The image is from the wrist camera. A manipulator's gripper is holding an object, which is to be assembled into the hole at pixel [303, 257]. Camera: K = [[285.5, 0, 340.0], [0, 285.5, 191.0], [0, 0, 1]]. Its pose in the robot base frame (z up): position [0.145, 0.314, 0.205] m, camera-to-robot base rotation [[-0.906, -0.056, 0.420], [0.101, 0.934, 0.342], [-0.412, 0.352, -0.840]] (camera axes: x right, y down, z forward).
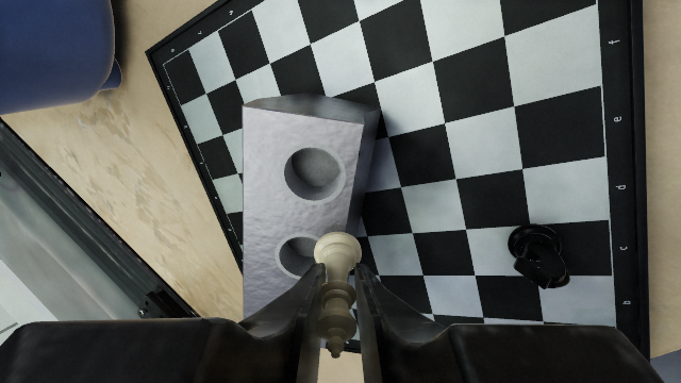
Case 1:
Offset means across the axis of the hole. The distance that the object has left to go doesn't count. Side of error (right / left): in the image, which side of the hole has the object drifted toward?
Right

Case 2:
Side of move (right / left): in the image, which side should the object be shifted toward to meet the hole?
Left

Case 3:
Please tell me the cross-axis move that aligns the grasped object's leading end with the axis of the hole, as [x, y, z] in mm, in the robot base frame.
[19.6, 6.3, 7.3]

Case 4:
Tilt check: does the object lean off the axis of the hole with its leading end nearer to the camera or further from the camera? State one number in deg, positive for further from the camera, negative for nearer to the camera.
-0.8

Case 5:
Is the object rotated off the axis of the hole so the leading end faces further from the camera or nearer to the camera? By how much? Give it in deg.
0.8° nearer

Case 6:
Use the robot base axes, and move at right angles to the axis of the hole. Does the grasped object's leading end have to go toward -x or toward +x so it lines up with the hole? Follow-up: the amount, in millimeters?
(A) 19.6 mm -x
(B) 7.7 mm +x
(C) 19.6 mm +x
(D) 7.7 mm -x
C

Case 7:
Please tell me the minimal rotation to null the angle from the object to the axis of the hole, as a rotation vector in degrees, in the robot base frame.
[1, 2, 0]

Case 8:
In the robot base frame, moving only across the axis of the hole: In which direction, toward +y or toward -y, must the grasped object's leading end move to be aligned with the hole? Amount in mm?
6.3 mm +y

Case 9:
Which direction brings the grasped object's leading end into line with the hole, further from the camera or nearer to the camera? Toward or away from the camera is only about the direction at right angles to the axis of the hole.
Further

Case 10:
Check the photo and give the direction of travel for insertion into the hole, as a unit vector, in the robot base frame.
[0.37, -0.08, -0.93]
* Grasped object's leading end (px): (337, 250)
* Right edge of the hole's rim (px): (328, 261)
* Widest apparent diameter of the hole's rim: 50 px
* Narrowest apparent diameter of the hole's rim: 40 px

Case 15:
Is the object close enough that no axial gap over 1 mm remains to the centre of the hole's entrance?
No
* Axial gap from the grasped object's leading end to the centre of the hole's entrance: 3.9 mm
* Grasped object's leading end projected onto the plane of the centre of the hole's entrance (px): (338, 246)
